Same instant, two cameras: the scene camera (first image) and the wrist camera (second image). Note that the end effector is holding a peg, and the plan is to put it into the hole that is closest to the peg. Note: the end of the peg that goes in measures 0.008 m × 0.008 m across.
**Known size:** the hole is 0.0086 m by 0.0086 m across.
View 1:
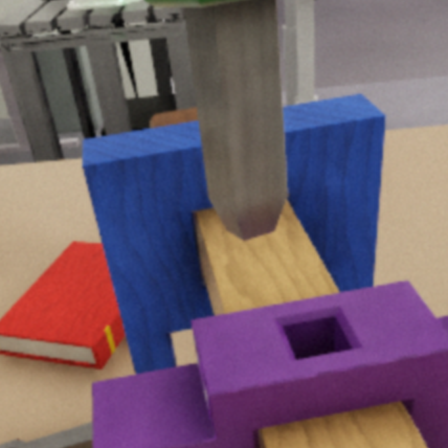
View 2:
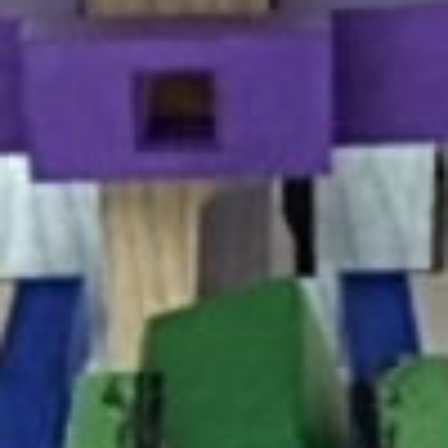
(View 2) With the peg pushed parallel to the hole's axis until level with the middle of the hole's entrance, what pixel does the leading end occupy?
(246,144)
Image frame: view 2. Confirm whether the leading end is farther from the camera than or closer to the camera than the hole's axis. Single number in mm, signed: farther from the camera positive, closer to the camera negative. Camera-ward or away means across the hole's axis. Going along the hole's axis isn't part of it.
+4
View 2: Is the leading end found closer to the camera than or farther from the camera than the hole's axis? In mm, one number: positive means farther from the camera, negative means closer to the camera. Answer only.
+4
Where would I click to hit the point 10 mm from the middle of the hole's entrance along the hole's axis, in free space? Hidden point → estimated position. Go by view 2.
(173,142)
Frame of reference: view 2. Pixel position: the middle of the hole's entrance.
(177,109)
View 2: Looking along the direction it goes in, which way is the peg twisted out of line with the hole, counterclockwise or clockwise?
It's twisted 19° counterclockwise out of line.
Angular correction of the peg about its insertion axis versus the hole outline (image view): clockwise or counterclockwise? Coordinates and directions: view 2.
clockwise
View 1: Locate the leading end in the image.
(250,231)
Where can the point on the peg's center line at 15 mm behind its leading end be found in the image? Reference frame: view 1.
(239,118)
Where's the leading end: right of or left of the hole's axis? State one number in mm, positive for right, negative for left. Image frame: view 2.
+8
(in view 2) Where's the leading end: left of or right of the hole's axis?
right
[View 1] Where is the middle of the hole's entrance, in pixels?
(316,332)
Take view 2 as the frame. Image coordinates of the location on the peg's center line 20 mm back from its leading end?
(245,304)
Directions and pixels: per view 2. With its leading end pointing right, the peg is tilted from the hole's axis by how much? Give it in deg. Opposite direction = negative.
0
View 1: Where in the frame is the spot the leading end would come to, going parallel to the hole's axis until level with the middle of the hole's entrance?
(257,324)
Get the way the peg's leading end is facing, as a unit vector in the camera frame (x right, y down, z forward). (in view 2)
[-0.02, -0.50, 0.87]
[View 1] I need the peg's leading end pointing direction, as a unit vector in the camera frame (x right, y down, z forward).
[0.12, 0.83, 0.55]
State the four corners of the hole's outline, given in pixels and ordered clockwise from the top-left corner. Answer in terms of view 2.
(135,73), (215,71), (218,145), (139,147)
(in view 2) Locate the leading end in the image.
(246,200)
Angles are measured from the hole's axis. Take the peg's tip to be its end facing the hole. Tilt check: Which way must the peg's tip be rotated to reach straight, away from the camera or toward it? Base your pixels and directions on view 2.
The tip must be rotated 7° away from the camera.
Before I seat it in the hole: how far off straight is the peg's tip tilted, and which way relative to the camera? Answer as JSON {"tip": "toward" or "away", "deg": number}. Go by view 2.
{"tip": "toward", "deg": 7}
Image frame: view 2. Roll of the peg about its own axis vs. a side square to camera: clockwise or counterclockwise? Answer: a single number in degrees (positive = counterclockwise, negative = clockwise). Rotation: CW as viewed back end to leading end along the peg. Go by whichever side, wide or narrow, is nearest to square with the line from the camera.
+21
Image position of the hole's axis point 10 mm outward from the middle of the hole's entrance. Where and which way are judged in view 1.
(316,276)
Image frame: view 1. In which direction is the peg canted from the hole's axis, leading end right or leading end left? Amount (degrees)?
1° right
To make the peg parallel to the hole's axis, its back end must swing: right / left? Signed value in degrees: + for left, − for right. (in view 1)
-1
